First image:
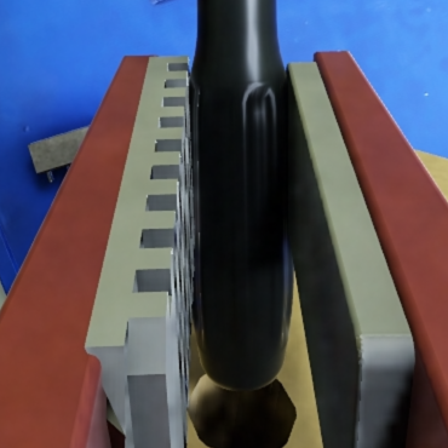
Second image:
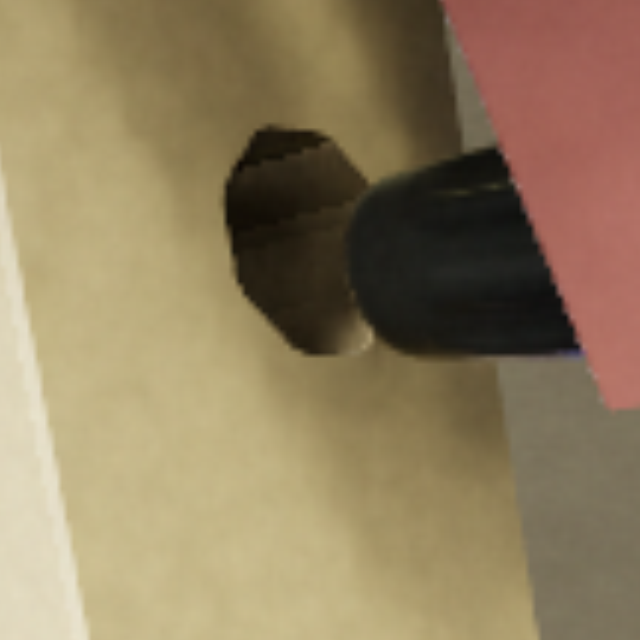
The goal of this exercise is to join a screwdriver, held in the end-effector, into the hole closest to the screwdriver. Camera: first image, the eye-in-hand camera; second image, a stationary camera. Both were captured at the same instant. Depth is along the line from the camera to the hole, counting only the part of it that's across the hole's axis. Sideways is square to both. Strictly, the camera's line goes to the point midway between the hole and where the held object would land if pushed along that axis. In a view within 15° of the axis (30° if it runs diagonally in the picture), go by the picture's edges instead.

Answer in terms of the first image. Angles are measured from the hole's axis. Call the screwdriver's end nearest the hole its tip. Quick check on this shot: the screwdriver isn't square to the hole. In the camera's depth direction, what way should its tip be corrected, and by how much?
Away from the camera, 6°
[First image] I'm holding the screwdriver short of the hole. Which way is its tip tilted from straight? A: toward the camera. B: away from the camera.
A
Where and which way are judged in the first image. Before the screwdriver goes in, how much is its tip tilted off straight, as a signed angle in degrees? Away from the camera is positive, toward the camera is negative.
-6°
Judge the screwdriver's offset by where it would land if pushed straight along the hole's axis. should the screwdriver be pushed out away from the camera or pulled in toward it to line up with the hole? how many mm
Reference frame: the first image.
pulled in toward the camera, 2 mm
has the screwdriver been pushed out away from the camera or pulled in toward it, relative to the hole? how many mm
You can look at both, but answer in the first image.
pushed out away from the camera, 2 mm
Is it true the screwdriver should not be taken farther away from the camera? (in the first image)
Yes
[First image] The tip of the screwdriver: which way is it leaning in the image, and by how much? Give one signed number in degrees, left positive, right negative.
-9°
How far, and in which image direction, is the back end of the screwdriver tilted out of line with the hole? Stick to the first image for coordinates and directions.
9° to the left
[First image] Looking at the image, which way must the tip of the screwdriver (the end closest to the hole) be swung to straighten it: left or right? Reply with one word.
left
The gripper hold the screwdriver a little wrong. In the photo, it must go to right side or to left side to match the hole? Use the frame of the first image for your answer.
Right side
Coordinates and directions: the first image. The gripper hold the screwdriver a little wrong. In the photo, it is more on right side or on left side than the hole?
Left side
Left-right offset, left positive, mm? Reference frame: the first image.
1 mm
